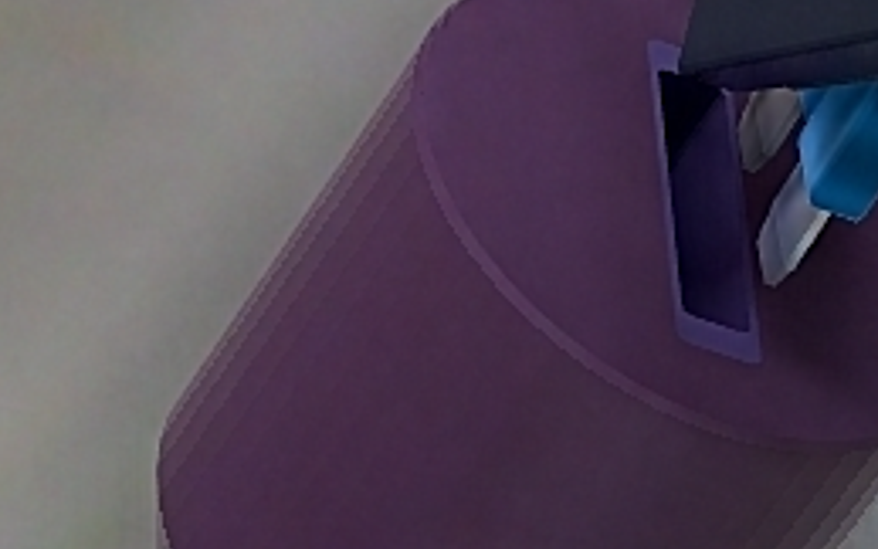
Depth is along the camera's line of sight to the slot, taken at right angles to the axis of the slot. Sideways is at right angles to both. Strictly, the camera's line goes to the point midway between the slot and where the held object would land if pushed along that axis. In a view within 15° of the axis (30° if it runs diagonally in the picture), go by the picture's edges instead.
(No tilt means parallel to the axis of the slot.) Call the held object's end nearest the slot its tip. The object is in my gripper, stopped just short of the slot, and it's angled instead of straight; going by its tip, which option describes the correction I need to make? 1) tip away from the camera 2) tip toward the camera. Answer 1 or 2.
1

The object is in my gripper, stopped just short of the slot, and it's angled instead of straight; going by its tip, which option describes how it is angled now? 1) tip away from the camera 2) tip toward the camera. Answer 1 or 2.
2

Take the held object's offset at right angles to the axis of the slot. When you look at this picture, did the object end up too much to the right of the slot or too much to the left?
right

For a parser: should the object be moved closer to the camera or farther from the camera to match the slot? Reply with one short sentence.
It should be moved farther from the camera.

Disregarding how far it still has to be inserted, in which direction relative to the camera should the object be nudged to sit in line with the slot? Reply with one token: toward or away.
away

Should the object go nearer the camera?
No

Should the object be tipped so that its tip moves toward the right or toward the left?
Its tip should move toward the left.

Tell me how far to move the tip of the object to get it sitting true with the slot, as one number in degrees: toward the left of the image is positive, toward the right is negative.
3°
